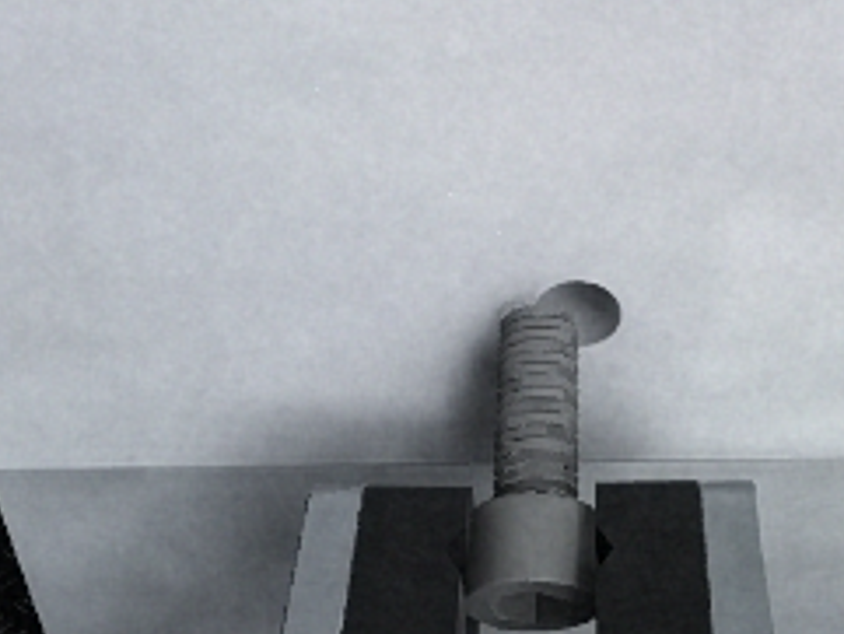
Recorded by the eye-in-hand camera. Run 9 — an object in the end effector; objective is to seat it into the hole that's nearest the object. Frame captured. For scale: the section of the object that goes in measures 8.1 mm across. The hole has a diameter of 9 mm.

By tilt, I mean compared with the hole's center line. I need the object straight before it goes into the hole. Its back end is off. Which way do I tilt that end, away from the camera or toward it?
Toward the camera.
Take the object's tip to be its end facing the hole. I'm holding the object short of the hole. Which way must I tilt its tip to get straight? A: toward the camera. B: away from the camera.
B
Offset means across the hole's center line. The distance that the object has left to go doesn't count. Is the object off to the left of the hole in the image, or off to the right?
It's off to the left.
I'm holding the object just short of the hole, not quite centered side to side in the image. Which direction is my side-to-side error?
Leftward.
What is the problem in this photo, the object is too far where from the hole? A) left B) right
A
